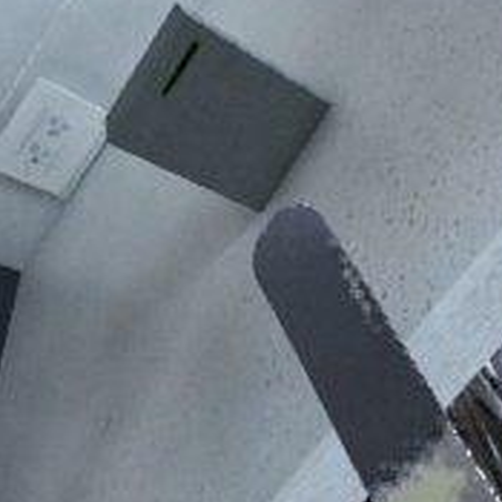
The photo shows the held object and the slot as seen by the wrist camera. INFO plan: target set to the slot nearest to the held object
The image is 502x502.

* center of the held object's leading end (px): (271, 220)
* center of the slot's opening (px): (180, 68)
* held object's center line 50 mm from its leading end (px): (353, 360)
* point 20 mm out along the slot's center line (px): (185, 78)
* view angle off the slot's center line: 14°
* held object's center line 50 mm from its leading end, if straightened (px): (321, 307)
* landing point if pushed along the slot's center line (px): (189, 76)

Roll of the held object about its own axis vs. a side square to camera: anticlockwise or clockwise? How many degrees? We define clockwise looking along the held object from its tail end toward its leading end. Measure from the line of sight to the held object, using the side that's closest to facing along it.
anticlockwise, 34°

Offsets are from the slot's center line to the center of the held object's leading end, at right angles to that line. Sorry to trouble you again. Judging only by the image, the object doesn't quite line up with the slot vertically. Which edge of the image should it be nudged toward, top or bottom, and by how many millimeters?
Top, 4.0 mm

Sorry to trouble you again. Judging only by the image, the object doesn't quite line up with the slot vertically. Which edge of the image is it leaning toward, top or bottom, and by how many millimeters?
Bottom, 4.0 mm

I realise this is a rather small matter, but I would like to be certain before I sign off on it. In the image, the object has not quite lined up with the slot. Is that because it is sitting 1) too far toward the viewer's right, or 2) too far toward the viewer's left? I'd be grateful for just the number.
1

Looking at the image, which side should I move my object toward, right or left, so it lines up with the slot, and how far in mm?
Left, 3.1 mm

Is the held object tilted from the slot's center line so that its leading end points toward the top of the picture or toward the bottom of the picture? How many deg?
up, 26°

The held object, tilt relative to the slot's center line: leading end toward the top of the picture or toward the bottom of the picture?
up

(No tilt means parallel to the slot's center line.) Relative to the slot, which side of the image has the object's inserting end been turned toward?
Left

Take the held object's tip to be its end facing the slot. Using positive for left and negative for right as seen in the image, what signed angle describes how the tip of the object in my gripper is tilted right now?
8°
